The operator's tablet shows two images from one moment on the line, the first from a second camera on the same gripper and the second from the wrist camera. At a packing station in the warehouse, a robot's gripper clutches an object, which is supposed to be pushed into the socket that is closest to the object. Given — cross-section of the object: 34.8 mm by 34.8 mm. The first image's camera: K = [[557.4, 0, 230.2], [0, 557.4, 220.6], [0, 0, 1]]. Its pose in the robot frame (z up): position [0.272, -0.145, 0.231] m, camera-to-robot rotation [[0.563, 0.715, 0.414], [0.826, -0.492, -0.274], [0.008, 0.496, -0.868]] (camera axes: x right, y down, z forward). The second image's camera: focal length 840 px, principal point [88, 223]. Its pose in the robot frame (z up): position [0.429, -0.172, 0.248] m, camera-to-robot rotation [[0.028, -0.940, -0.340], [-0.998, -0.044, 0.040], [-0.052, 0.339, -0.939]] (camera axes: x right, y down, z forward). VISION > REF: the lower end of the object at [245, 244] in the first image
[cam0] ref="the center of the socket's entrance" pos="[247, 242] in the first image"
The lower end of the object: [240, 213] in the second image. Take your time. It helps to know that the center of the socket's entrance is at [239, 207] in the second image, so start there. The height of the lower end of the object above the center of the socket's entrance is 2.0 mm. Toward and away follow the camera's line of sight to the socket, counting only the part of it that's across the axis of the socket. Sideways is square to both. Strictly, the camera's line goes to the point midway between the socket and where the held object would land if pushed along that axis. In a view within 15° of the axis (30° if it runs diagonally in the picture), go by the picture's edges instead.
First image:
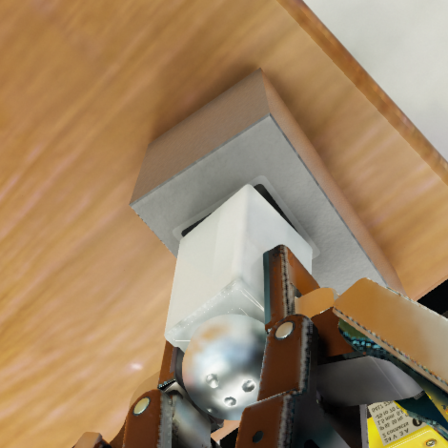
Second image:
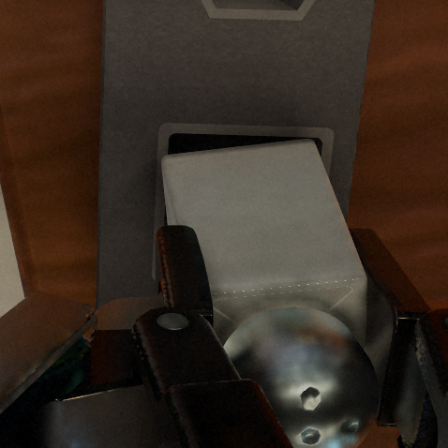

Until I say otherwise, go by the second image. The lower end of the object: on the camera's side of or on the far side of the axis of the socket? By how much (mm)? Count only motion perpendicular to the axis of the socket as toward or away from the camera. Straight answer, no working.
1 mm to the far side
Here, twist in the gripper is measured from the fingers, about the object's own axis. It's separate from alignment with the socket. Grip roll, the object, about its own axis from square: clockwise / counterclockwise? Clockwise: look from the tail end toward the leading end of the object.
counterclockwise
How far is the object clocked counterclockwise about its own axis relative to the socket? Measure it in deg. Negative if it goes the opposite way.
9
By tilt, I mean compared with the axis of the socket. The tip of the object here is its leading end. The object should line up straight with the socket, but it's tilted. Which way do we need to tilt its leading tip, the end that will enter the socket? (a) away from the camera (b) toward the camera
a
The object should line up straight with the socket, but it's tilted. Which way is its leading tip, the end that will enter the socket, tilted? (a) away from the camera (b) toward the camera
b
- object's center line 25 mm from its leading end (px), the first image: [242, 280]
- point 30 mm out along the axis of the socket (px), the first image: [250, 292]
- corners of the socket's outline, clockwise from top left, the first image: [179, 232], [260, 182], [313, 252], [234, 296]
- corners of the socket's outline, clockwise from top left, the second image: [168, 132], [323, 137], [306, 279], [161, 273]
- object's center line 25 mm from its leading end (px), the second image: [256, 264]
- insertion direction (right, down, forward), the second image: [0.05, -0.34, 0.94]
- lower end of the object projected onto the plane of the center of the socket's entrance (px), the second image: [239, 210]
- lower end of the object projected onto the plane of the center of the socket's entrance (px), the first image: [245, 241]
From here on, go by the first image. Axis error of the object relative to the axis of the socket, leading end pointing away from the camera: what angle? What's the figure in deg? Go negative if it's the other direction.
5
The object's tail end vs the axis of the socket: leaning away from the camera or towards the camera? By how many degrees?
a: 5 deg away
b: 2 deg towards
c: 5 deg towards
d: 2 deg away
c
